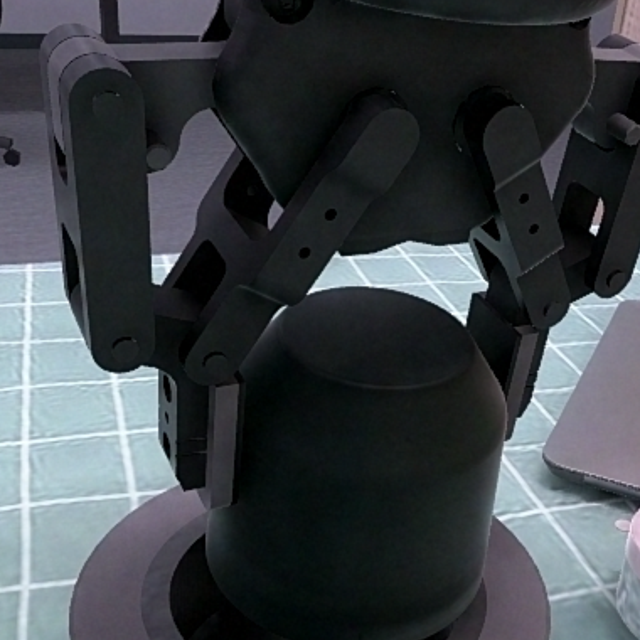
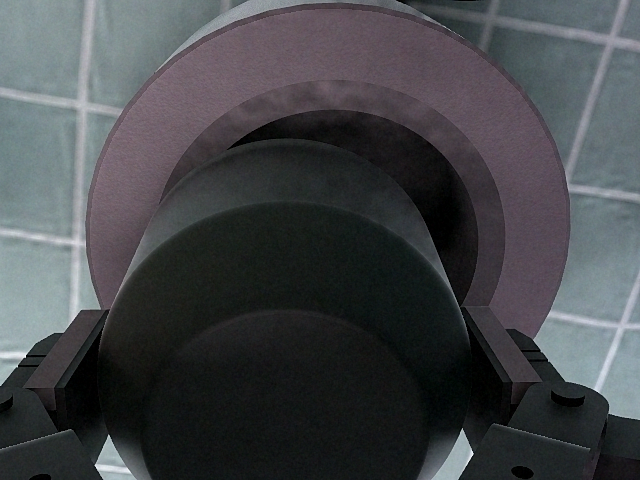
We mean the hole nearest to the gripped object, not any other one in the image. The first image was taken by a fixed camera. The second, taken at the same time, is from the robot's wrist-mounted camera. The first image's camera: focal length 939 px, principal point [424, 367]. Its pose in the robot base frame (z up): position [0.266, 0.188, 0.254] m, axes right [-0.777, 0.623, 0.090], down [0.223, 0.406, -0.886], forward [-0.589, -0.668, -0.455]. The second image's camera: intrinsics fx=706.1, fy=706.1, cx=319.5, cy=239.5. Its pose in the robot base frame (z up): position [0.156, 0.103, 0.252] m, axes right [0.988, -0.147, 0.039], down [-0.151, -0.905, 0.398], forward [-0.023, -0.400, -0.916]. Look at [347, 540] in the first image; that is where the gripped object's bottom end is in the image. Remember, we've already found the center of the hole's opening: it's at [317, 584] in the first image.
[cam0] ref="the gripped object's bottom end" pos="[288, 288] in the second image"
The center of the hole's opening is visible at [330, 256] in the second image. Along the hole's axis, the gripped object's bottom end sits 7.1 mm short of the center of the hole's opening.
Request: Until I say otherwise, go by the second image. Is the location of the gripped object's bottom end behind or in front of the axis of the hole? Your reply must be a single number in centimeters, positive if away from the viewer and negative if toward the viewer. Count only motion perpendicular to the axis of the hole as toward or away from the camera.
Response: 0.49
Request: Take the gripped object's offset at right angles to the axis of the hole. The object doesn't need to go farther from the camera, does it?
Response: No, it doesn't.
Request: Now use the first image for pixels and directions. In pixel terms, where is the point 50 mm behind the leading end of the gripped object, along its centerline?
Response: [368, 391]
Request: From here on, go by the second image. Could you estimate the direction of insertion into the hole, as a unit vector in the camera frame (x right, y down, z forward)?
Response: [-0.04, -0.40, 0.92]
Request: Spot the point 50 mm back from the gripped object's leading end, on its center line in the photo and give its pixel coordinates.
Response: [286, 386]
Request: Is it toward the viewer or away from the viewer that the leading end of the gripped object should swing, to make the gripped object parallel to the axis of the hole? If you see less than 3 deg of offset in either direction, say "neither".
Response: toward
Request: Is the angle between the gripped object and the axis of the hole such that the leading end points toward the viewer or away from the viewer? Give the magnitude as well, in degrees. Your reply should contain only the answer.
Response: away, 6 deg
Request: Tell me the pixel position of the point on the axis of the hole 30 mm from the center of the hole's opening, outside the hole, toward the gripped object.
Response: [338, 313]
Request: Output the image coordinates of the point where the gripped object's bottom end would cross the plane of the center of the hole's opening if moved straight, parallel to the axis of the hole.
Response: [288, 276]
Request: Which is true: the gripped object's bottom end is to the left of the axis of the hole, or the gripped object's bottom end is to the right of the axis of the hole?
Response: left
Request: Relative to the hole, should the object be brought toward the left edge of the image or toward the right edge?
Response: It should be brought toward the right edge.
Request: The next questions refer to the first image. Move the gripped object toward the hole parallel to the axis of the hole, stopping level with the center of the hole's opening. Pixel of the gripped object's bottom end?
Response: [346, 561]
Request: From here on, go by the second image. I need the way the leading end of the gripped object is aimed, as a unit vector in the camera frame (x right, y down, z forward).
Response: [-0.04, -0.30, 0.95]
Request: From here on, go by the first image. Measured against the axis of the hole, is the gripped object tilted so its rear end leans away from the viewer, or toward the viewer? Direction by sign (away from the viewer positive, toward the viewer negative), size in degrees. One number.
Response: -6
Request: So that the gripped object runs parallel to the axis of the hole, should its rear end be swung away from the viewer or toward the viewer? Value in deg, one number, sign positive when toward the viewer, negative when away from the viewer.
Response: -6
